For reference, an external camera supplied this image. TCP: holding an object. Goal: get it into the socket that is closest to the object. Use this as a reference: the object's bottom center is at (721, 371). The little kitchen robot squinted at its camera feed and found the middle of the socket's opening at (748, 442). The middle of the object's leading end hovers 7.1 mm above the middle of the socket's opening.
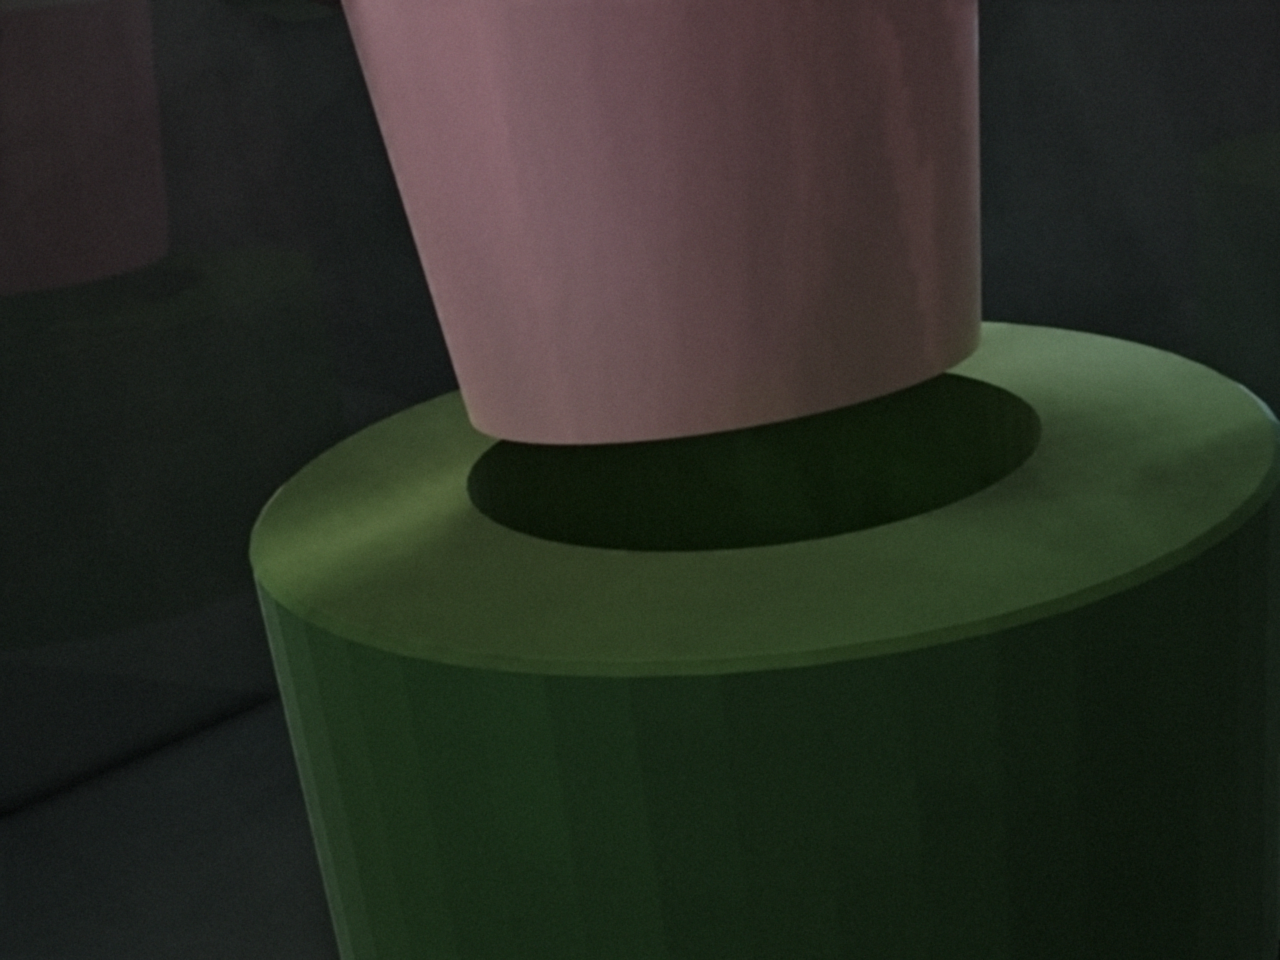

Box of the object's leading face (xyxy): [470, 313, 983, 444]
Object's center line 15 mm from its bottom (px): (694, 197)
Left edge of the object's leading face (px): (471, 411)
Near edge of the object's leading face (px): (725, 431)
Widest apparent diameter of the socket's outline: 578 px
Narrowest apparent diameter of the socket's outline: 178 px
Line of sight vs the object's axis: 79 deg
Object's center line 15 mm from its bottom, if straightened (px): (702, 197)
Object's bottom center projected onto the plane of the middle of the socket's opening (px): (730, 448)
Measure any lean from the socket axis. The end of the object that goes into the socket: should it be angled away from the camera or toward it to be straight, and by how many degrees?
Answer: Away from the camera, 4°
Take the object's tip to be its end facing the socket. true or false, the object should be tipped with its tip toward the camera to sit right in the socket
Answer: false
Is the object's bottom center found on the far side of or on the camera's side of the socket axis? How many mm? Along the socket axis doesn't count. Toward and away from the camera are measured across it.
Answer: 1.4 mm to the camera's side
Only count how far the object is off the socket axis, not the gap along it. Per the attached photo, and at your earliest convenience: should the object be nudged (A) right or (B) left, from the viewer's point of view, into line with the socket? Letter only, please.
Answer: A
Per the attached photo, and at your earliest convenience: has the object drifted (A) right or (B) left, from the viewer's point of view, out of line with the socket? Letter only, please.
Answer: B
